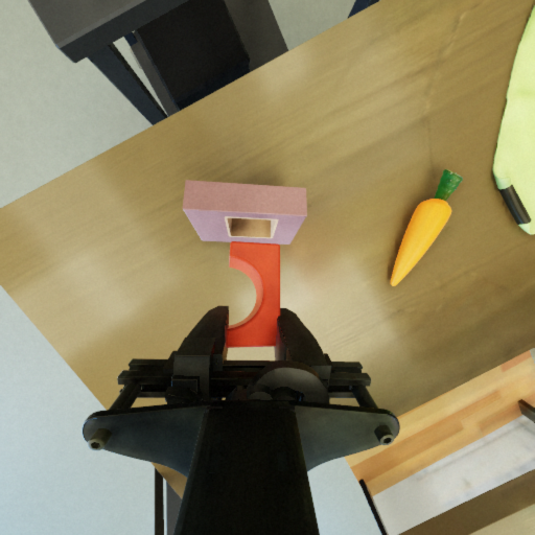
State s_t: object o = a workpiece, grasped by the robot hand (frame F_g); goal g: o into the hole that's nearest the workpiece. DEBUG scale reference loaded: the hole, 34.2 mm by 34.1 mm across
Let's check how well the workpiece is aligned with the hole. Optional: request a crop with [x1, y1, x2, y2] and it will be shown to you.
[160, 150, 390, 380]
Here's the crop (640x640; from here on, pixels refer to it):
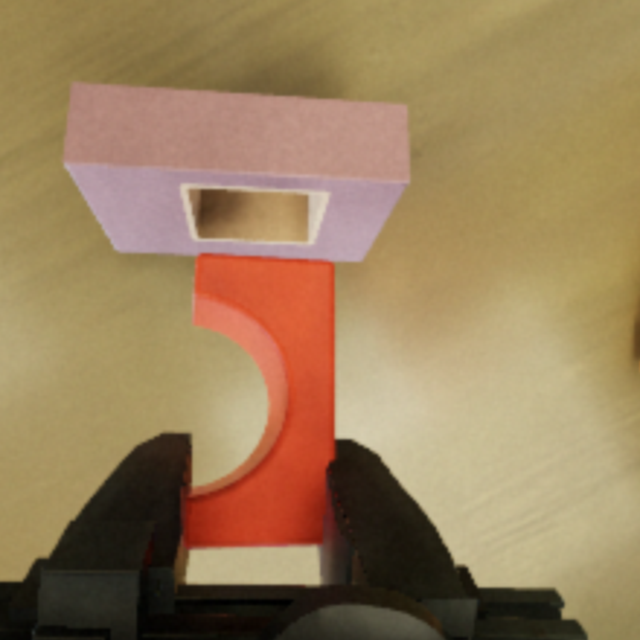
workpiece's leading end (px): (259, 275)
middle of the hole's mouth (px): (254, 218)
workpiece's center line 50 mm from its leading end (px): (256, 495)
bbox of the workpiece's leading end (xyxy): [193, 250, 336, 294]
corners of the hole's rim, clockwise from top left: (186, 187), (323, 194), (308, 243), (197, 238)
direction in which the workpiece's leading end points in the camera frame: [0.00, -0.98, 0.21]
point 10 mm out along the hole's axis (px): (253, 252)
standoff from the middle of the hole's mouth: 23.6 mm
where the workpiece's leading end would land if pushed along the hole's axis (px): (261, 183)

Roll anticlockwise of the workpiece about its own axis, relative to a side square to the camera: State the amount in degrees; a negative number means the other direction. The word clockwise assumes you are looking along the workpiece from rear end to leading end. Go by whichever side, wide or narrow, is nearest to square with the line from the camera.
-7

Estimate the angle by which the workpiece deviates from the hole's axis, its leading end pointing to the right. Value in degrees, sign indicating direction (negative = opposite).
-1

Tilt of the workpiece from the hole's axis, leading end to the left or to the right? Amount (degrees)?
left, 1 deg

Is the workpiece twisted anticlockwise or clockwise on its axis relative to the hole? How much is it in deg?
clockwise, 6 deg

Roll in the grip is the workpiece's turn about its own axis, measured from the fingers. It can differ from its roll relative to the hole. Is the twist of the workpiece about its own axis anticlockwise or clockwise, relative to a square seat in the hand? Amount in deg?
clockwise, 7 deg

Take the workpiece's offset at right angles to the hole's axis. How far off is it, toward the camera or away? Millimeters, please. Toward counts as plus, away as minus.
+21.2 mm

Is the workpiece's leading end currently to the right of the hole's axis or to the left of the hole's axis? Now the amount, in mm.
right, 1.6 mm

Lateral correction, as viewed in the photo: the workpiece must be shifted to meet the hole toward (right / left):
Left
